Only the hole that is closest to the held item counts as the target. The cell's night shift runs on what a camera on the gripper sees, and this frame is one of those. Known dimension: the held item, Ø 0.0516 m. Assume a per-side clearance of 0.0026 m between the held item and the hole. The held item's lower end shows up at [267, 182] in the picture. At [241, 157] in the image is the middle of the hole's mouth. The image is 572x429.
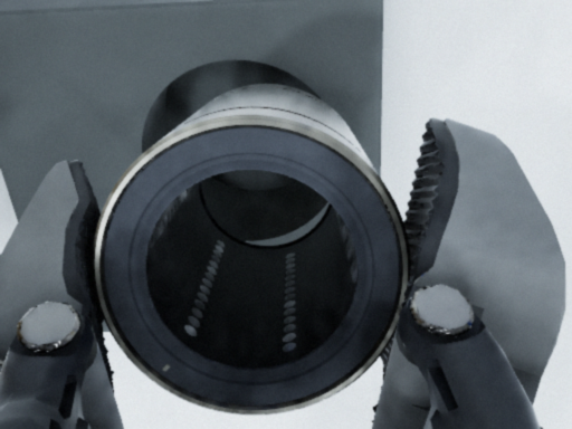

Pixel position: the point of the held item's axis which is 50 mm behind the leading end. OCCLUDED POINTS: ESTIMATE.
[257, 239]
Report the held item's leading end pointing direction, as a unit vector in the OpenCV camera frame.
[0.01, -0.26, 0.96]
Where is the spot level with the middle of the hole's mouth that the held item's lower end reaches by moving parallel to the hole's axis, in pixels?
[271, 159]
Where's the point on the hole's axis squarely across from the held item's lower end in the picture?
[235, 180]
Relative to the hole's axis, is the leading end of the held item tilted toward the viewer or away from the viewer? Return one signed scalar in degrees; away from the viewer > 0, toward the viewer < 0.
16.6
